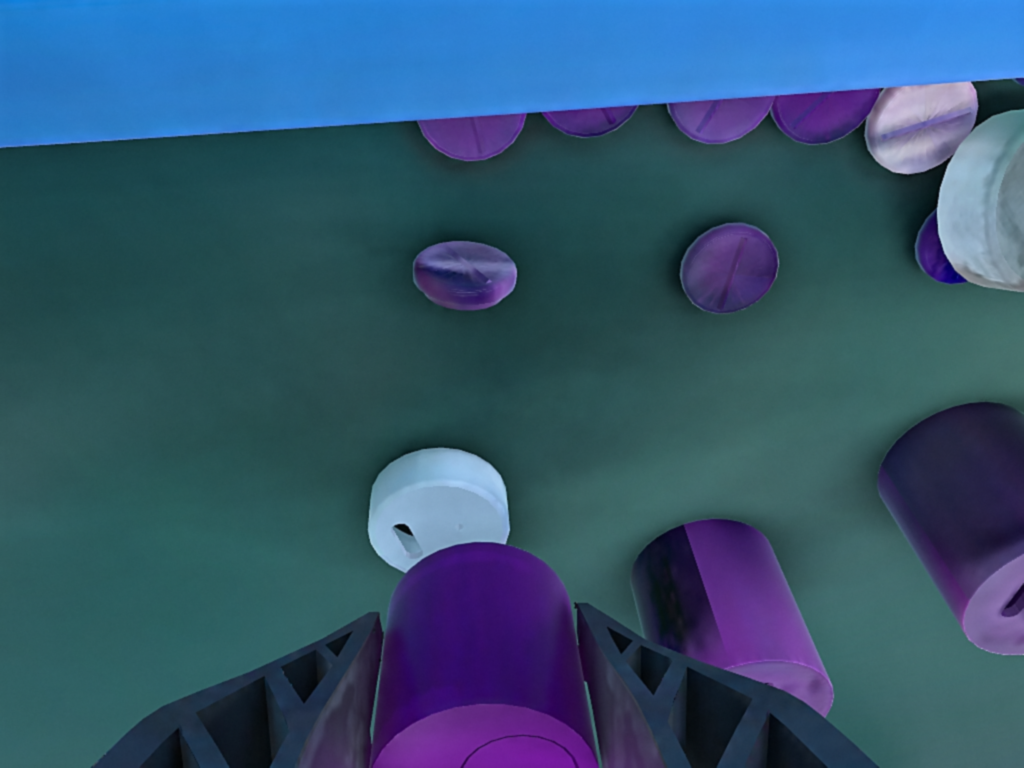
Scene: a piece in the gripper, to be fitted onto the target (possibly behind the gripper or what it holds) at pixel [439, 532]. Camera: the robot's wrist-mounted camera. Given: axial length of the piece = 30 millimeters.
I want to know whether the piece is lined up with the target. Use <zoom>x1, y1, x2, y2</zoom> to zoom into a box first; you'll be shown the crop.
<zoom>170, 258, 680, 768</zoom>
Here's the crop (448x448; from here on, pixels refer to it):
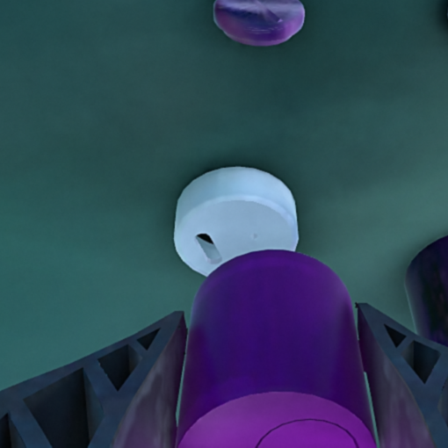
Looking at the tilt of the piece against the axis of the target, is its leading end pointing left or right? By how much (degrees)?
right, 1 degree
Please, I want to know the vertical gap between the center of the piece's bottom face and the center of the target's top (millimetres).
15.1 mm
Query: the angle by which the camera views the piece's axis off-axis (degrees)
41 degrees
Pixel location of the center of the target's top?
[236, 241]
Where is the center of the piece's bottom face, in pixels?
[272, 314]
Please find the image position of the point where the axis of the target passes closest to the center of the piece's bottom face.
[237, 306]
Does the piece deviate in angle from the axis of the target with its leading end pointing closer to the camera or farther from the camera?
farther
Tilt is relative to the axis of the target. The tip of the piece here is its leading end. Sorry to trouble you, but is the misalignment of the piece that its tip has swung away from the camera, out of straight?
Yes
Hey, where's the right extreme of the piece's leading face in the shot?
[352, 311]
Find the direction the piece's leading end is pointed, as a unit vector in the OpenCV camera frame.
[-0.05, -0.43, 0.90]
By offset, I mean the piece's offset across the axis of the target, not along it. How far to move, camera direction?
2.4 mm toward the camera.
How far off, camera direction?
2.4 mm too far from the camera.
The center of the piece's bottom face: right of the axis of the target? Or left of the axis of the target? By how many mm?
right, 5.8 mm
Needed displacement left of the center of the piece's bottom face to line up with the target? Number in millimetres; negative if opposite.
5.8
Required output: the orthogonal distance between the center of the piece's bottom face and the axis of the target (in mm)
6.3 mm
